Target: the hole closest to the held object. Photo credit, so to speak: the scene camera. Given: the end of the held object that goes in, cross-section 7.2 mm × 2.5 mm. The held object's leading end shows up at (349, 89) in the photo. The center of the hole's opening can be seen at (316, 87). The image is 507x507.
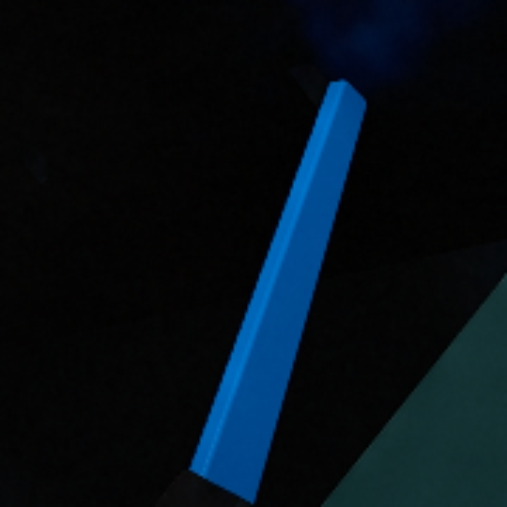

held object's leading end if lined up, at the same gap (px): (314, 96)

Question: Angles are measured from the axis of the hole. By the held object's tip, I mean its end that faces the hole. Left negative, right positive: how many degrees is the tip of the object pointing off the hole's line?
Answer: 3°

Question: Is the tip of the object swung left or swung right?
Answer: It's swung right.

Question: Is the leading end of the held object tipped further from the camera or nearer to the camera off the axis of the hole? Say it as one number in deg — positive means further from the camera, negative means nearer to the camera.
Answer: -4

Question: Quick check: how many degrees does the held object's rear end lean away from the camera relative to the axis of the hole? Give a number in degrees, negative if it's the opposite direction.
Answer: 4
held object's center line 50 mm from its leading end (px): (243, 421)
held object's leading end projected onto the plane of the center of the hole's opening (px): (352, 80)
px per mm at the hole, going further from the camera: 5.4

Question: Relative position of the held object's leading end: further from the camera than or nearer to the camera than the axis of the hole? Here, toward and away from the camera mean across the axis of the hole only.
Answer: nearer

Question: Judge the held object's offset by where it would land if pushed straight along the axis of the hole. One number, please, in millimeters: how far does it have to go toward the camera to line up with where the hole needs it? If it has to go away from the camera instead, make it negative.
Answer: -3.0 mm
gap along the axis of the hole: 1.6 mm
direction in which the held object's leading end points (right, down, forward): [0.23, -0.80, 0.55]
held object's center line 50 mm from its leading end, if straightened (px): (270, 411)
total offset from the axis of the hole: 5.0 mm
